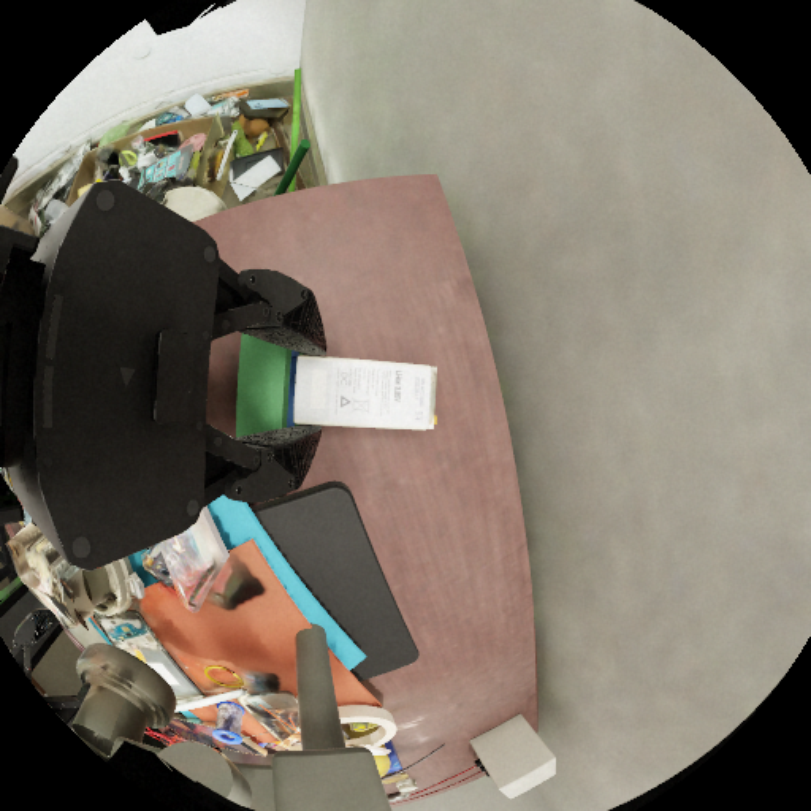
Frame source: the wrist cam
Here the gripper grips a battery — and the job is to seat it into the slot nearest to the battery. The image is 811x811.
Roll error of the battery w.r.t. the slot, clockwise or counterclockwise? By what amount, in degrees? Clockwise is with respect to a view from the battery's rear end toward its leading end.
clockwise, 4 degrees
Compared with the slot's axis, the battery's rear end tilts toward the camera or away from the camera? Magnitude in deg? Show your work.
If it were straight, the battery would be seen about 65° from end-on
It's seen about 84° from end-on
Its rear end leans 84 - 65 = 19° away from the camera, so its leading end points toward the camera
Answer: away, 19 degrees
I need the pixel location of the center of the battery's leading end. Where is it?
(294, 389)
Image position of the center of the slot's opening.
(292, 393)
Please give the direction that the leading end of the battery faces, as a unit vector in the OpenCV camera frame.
[-0.97, -0.06, -0.25]
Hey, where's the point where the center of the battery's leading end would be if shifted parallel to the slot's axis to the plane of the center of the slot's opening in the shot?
(288, 388)
